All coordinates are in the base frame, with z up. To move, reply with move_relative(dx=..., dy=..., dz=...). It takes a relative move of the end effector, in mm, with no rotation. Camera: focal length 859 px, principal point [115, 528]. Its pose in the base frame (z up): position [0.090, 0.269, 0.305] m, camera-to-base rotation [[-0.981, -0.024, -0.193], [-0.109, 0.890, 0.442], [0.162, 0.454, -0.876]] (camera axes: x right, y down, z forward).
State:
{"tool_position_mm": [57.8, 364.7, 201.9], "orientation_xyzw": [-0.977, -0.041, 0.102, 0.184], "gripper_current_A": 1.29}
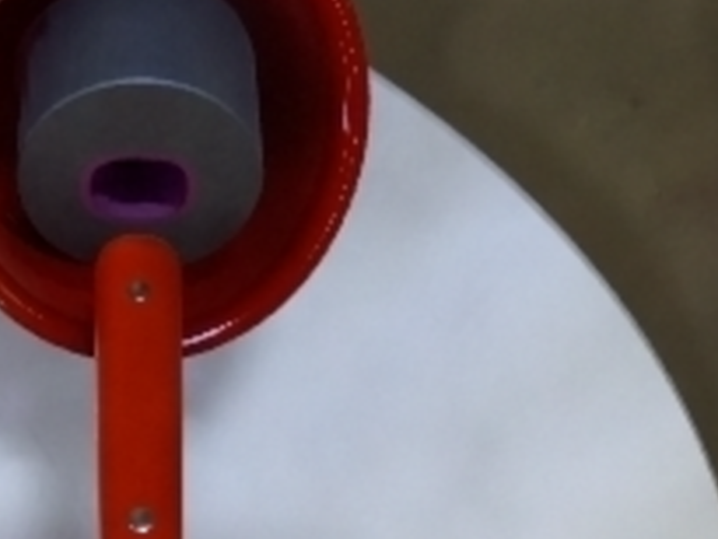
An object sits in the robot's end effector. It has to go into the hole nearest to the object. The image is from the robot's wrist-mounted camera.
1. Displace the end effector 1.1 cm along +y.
move_relative(dx=0.0, dy=11.0, dz=0.0)
